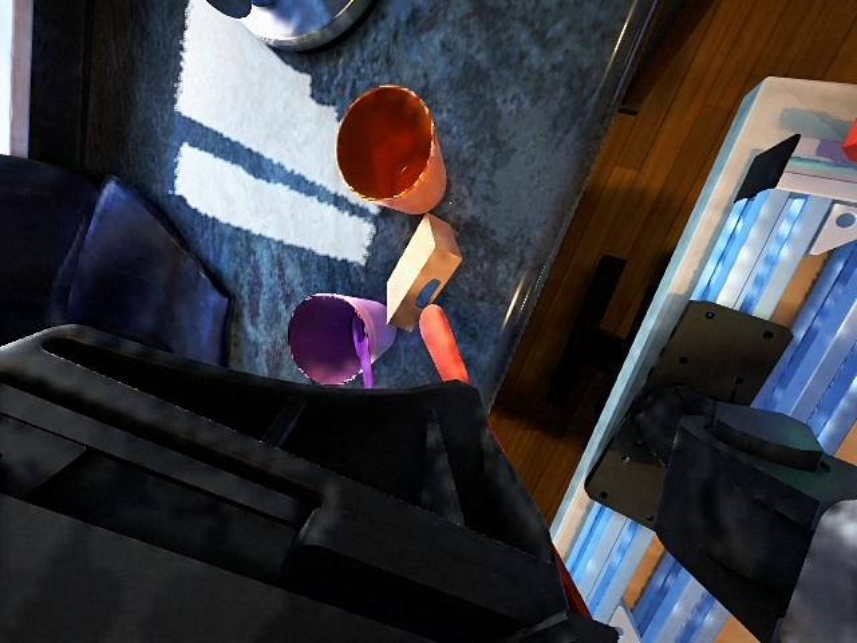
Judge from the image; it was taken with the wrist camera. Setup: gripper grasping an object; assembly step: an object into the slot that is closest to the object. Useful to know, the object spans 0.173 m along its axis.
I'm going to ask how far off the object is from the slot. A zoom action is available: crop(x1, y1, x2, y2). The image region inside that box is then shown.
crop(380, 250, 540, 410)
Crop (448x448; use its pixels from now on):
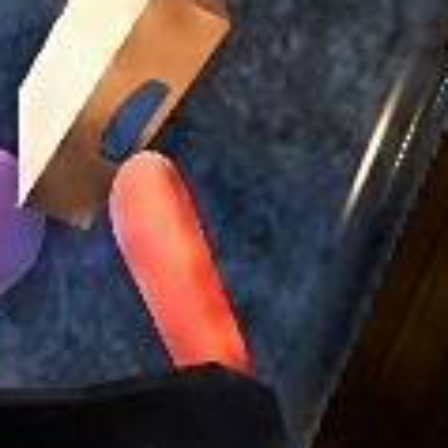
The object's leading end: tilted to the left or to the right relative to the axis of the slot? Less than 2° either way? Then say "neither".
Left
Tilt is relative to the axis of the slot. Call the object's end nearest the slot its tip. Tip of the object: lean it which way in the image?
Right
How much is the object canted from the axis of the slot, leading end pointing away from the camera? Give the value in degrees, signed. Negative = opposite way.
5.4
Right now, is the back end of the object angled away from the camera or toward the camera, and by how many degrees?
Toward the camera, 5.4 degrees
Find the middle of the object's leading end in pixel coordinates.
(130, 173)
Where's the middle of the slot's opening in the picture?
(129, 120)
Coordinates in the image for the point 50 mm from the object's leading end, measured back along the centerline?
(193, 314)
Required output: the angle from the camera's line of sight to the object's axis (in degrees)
35.7°
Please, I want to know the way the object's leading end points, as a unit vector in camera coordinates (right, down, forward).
[-0.24, -0.56, 0.79]
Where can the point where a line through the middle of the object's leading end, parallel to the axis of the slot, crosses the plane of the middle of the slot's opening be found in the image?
(122, 123)
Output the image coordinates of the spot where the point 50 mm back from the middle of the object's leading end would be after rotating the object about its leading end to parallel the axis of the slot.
(155, 339)
